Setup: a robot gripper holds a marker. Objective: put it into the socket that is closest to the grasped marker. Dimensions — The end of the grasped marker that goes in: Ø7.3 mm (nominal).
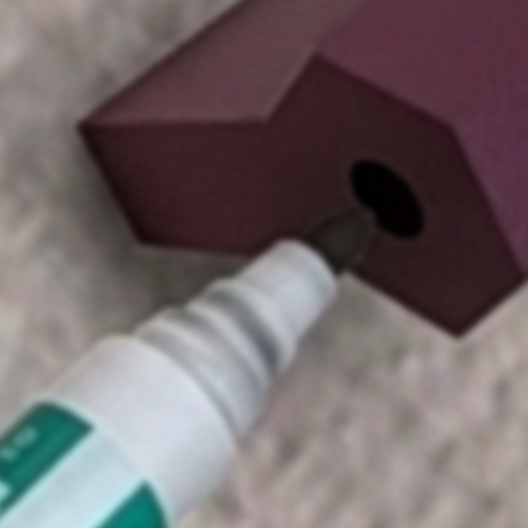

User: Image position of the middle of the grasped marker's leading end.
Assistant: (366, 212)
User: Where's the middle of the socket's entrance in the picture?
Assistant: (386, 199)
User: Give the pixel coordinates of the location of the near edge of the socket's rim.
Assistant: (406, 183)
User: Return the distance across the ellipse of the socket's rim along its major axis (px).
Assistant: 96 px
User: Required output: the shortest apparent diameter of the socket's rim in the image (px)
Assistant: 50 px
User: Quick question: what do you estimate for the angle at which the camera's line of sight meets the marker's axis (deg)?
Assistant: 60 degrees
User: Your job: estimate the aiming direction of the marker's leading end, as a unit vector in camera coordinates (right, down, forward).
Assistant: [0.72, -0.64, 0.27]
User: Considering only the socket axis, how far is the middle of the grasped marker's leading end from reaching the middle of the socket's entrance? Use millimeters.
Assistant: 2.7 mm
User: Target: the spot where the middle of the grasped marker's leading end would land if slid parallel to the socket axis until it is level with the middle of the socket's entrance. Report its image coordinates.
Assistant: (387, 195)
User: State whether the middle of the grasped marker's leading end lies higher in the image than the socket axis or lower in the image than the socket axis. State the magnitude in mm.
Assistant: higher, 0.2 mm
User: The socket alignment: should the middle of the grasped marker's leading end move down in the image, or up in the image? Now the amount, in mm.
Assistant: down, 0.2 mm
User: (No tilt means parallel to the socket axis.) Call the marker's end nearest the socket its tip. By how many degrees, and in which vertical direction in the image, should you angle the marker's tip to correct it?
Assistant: 4° down
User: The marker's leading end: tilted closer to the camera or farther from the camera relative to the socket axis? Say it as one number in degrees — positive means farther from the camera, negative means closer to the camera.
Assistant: 0
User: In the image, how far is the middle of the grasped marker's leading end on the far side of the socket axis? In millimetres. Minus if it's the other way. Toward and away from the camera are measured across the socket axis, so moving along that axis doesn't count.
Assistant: -0.5
